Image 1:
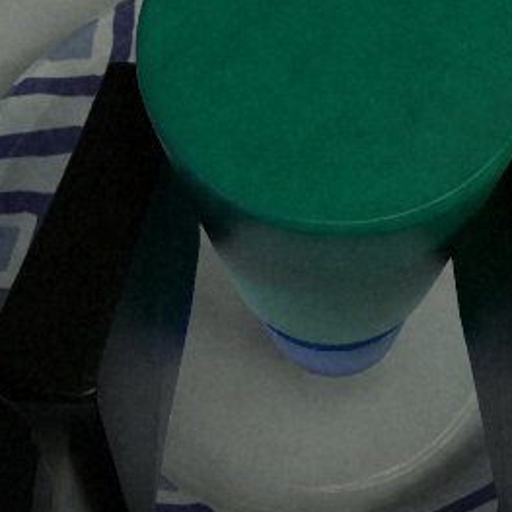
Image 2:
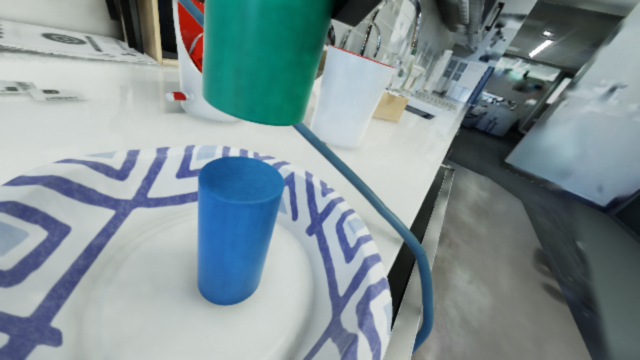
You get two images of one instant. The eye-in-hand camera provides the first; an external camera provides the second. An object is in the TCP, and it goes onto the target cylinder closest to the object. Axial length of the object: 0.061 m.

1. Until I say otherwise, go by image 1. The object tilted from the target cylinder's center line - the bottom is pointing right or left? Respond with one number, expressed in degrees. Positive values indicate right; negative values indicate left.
-1
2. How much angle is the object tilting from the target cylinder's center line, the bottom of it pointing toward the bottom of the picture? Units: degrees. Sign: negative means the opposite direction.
0
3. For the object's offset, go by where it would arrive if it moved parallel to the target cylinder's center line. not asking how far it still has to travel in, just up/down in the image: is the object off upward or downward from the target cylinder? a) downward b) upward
a
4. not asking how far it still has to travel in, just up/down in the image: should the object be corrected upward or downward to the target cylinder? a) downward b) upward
b
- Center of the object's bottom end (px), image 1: (332, 239)
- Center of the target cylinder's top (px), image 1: (332, 261)
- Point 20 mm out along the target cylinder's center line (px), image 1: (331, 231)
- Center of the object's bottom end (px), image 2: (256, 106)
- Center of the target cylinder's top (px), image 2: (244, 175)
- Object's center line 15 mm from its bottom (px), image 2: (265, 49)
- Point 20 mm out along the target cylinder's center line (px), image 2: (252, 122)
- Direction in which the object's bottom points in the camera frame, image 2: [-0.30, 0.82, 0.50]
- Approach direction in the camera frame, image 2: [-0.28, 0.82, 0.50]
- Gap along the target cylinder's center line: 26.0 mm
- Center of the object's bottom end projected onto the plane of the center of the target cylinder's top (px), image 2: (245, 179)
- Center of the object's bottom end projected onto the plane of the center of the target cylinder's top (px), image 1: (333, 277)
